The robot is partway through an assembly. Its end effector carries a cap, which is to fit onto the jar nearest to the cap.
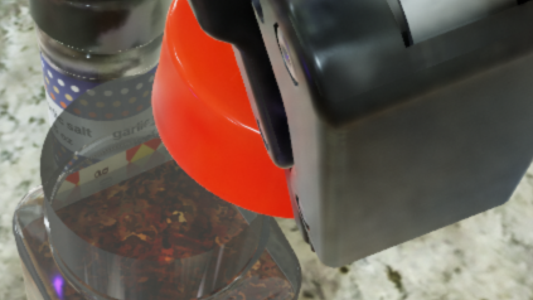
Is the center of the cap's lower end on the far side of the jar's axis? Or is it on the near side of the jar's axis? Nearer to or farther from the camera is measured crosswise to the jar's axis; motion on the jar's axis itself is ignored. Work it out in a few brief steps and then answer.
Lower end at (281, 114), jar at (157, 159)
Gap along the axis ≈ 11.4 mm
Pushed straight on, it lands at (274, 146)
Its miss has a component of 26.4 px to the far side
Scale that way ≈ 3.66 px/mm
Offset = 26.4 / 3.66 = 7.2 mm
Final answer: Far side
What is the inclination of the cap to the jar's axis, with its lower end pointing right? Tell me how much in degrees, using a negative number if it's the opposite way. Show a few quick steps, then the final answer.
Lower end at (281, 114)
10 mm back along its center line: (293, 82)
If it were straight, that would be at (287, 83)
The difference has a component of 5.9 px right
At about 4.9 px/mm, that's 5.9 / 4.9 = 1.2 mm
Its top leans asin(1.2 / 10) = 7° that way, so its lower end points left
Final answer: -7
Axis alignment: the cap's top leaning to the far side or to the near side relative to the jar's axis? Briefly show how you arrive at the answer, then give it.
Lower end at (281, 114)
10 mm back along its center line: (293, 82)
If it were straight, that would be at (287, 83)
The difference has a component of 2.1 px to the far side
At about 3.7 px/mm, that's 2.1 / 3.7 = 0.6 mm
Its top leans asin(0.6 / 10) = 3° that way, so its lower end points to the near side
Final answer: Far side
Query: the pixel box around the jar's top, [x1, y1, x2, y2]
[39, 71, 273, 261]
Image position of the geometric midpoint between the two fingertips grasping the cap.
(302, 111)
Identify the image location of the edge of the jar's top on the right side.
(274, 172)
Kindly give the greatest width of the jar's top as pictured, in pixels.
233
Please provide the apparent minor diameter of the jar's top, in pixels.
189
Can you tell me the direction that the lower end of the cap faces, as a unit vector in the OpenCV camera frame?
[-0.21, 0.62, 0.75]
